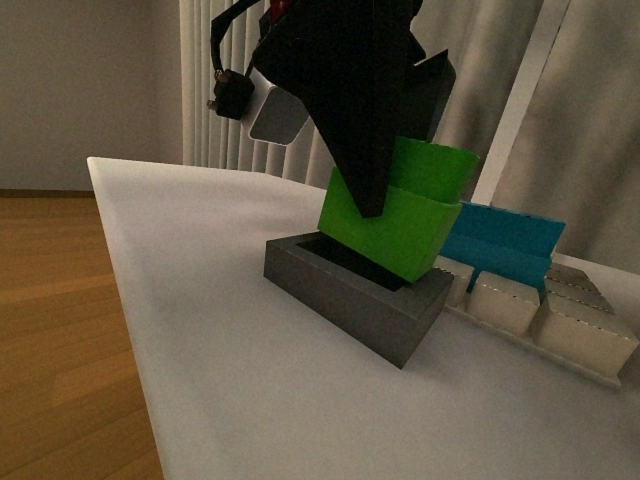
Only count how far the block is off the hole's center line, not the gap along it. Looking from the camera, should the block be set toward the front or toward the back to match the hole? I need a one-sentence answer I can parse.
It should be set toward the front.
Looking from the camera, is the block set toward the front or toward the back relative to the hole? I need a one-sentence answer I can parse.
It is set toward the back.
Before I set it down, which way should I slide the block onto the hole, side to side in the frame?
Left
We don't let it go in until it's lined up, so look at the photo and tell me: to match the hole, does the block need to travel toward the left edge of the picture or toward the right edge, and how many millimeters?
Toward the left edge, 8.3 mm
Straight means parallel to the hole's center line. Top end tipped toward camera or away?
toward
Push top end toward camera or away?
away
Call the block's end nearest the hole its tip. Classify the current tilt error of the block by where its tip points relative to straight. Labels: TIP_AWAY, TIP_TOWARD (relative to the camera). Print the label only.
TIP_AWAY
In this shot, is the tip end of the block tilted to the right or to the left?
It's tilted to the left.
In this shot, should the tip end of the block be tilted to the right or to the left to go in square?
It should be tilted to the right.
